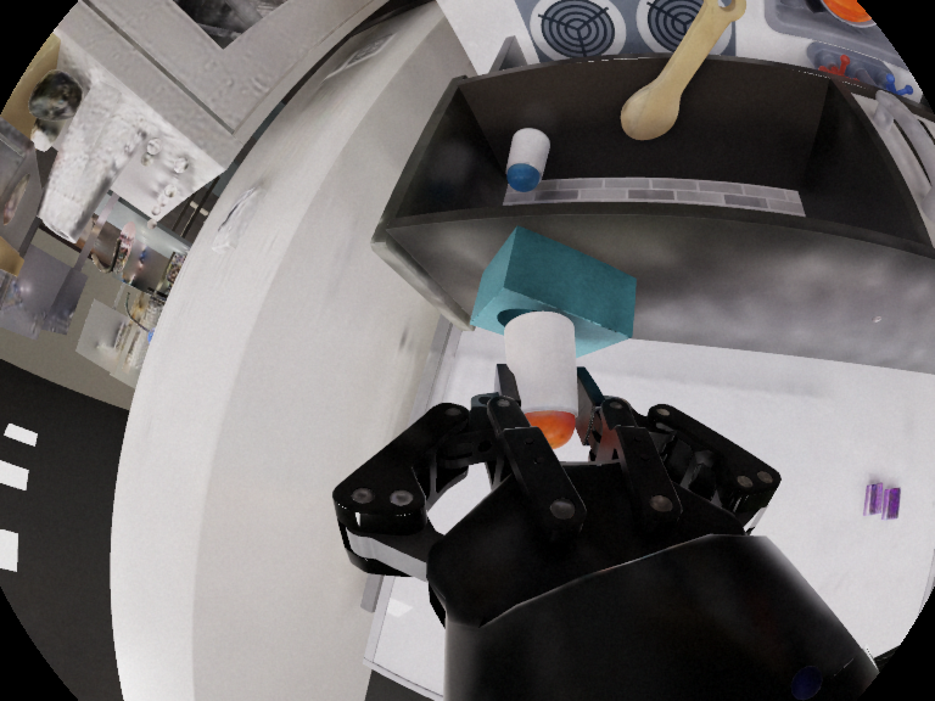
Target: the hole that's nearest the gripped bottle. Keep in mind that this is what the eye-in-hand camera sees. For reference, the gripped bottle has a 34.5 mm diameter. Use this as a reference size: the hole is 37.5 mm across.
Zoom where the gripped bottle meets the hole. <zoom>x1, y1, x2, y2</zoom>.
<zoom>410, 260, 640, 490</zoom>
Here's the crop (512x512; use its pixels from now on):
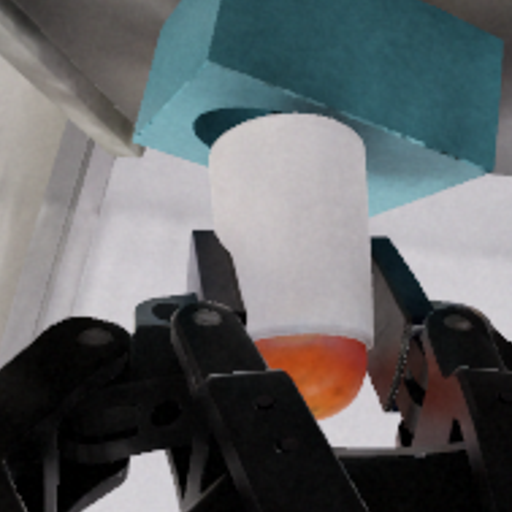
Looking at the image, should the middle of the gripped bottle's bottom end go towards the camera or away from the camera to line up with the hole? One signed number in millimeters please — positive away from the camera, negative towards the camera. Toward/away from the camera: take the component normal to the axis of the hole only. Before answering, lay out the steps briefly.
Leading end at (286, 151), hole at (269, 142)
Gap along the axis ≈ 5.9 mm
Pushed straight in, it lands at (291, 127)
Its miss has a component of 19.0 px towards the camera
Scale that way ≈ 1.64 px/mm
Offset = 19.0 / 1.64 = 11.6 mm
Answer: 11.6
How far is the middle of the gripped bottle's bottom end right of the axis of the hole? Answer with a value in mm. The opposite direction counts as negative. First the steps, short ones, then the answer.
Leading end at (286, 151), hole at (269, 142)
Gap along the axis ≈ 5.9 mm
Pushed straight in, it lands at (291, 127)
Its miss has a component of 18.4 px right
Scale that way ≈ 4.33 px/mm
Offset = 18.4 / 4.33 = 4.2 mm
Answer: 4.2
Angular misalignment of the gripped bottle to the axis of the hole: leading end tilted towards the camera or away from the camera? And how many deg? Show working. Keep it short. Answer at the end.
If it were straight, the gripped bottle would be seen about 69° from end-on
It's seen about 61° from end-on
Its tail end leans 69 - 61 = 8° towards the camera, so its leading end points away from the camera
Answer: away, 8°
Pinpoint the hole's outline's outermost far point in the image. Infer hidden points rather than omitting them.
(265, 168)
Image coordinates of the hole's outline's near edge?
(274, 111)
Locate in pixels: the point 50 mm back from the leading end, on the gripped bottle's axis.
(298, 374)
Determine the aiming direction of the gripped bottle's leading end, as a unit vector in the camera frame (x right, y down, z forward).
[0.03, -0.90, 0.44]
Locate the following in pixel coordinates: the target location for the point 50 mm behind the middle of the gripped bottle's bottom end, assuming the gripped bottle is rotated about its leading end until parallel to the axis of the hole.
(239, 375)
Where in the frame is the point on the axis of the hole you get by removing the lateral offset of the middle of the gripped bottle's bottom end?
(265, 165)
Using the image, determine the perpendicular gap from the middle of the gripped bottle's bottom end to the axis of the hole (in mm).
12.3 mm
